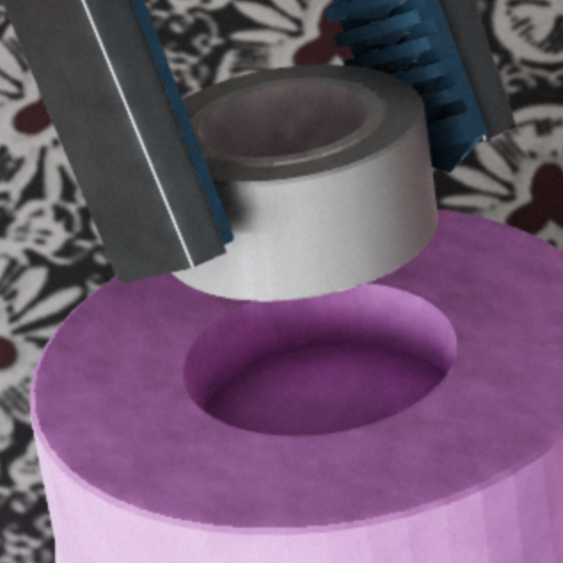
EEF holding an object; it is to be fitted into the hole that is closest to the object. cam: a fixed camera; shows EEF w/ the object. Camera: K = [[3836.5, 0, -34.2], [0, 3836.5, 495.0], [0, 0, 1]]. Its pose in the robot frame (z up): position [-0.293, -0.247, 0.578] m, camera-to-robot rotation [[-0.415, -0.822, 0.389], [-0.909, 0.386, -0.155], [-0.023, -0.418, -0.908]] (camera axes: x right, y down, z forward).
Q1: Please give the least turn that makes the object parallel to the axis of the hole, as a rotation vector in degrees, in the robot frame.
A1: [-2, -5, 1]
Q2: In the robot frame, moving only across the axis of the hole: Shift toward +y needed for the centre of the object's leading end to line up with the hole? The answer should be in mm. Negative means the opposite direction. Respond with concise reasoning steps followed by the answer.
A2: Move to the right ≈ 0.2 mm, along [-0.33, -0.94, 0.12]
Move further from the camera ≈ -1.9 mm, along [0.79, -0.34, -0.51]
y: 0.2 × -0.94 + -1.9 × -0.34 = 0.5 mm
Answer: 0.5
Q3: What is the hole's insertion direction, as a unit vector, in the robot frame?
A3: [-0.52, 0.07, -0.85]
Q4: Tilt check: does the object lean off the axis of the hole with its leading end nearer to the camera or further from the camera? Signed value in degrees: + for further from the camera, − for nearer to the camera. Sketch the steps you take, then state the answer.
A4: If it were straight, the object would be seen about 59° from end-on
It's seen about 64° from end-on
Its tail end leans 64 - 59 = 5° further from the camera, so its leading end points nearer to the camera
Answer: -5
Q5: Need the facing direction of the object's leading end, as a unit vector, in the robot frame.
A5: [-0.59, 0.10, -0.80]
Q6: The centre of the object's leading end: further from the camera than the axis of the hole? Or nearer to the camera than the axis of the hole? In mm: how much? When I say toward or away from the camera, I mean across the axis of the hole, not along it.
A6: 1.9 mm further
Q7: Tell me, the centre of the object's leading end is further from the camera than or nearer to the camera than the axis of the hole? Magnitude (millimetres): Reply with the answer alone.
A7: 1.9 mm further
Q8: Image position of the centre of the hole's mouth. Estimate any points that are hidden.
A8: (319, 357)
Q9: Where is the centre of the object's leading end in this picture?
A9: (300, 238)
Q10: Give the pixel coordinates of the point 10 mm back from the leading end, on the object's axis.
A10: (291, 175)
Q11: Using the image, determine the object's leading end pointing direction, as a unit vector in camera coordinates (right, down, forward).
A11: [0.17, 0.86, 0.48]
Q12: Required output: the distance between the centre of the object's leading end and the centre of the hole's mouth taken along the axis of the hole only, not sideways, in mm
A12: 19.4
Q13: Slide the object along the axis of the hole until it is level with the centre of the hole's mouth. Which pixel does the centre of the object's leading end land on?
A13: (317, 350)
